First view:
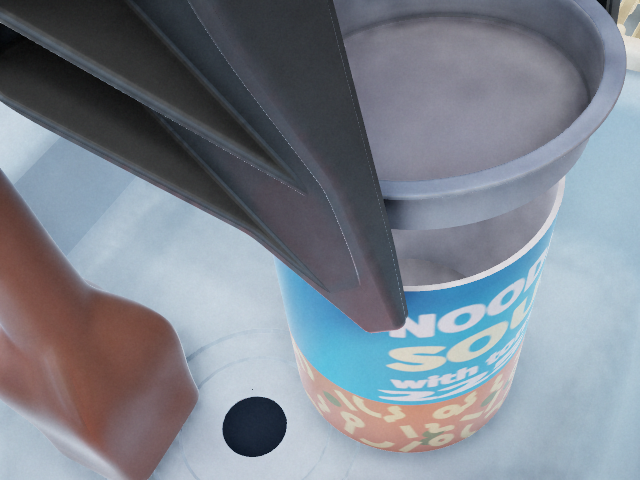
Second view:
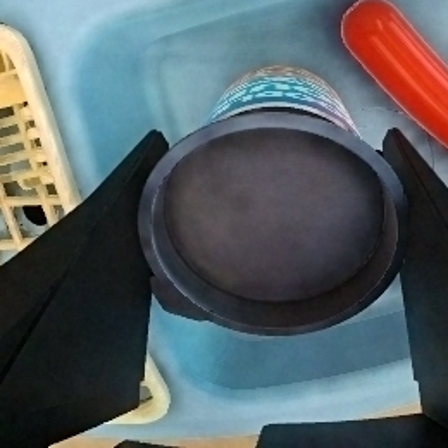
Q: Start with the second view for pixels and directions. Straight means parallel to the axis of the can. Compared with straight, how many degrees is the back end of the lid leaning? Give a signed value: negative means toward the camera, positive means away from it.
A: +6.8°

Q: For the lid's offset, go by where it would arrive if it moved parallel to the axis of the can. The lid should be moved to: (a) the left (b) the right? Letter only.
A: b

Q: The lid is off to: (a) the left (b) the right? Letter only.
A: a

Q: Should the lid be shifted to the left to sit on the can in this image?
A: No

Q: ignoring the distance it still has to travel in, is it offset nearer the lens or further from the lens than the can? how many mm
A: nearer the lens, 3.3 mm
